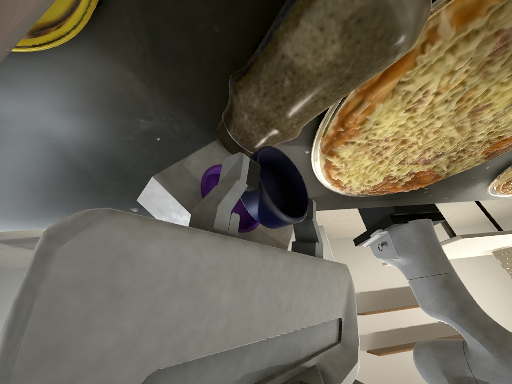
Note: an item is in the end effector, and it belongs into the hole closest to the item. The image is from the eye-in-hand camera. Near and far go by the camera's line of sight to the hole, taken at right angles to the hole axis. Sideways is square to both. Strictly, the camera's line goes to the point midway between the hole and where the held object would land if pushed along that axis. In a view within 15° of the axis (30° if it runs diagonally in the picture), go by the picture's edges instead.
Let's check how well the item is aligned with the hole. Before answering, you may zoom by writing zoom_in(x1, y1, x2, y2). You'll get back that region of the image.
zoom_in(170, 130, 330, 290)
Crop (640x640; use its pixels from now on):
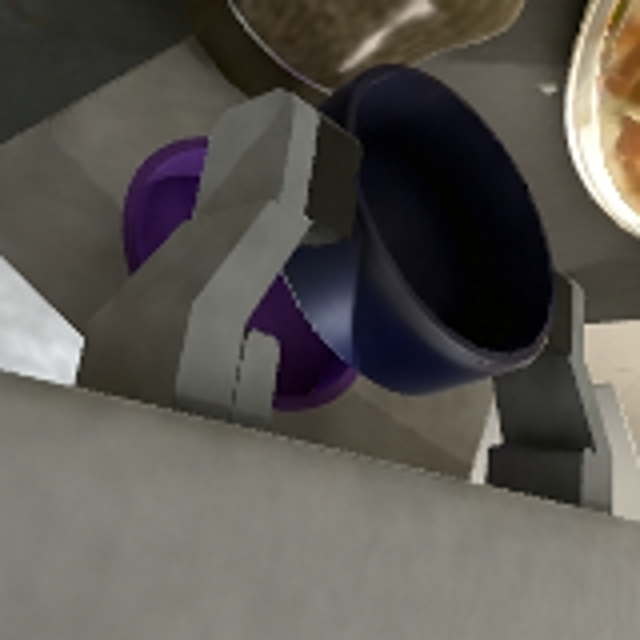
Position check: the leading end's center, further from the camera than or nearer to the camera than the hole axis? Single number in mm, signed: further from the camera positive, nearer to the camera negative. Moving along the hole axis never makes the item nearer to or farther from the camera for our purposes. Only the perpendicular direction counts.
-7
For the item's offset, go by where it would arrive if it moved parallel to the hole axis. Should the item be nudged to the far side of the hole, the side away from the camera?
Yes
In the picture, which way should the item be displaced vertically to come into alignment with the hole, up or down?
Up
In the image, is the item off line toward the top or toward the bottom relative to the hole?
Toward the bottom
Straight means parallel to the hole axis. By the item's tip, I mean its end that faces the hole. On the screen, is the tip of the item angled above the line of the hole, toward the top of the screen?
Yes
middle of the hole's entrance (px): [261, 265]
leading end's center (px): [378, 251]
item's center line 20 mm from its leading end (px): [462, 206]
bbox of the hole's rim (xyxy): [135, 148, 363, 396]
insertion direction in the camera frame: [-0.65, 0.46, 0.60]
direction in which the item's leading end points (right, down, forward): [-0.69, 0.38, 0.61]
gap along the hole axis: 33 mm
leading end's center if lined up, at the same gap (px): [360, 189]
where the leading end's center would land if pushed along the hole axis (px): [273, 322]
